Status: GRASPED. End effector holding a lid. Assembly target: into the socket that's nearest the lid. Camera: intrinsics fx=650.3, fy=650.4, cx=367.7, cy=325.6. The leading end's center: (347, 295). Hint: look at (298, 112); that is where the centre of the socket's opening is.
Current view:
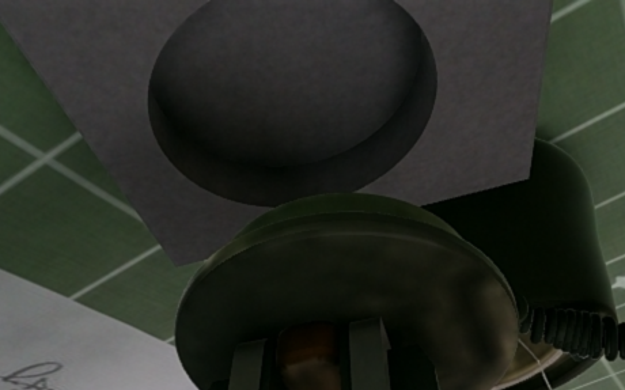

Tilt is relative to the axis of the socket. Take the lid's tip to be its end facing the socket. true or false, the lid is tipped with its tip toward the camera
false

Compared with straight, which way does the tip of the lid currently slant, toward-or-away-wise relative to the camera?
Away from the camera

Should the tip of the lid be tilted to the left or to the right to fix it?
The tip should be tilted to the left.

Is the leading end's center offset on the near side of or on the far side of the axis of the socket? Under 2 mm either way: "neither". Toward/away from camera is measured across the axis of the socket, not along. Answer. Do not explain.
Far side

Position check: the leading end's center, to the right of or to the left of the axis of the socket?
Right

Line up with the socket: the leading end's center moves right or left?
Left

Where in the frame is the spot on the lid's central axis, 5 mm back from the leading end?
(347, 315)

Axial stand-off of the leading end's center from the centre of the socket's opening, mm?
43.0 mm

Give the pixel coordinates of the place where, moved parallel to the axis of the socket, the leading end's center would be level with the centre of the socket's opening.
(309, 132)

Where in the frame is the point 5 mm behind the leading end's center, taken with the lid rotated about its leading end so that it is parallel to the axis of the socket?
(352, 318)

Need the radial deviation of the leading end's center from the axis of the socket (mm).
6.5
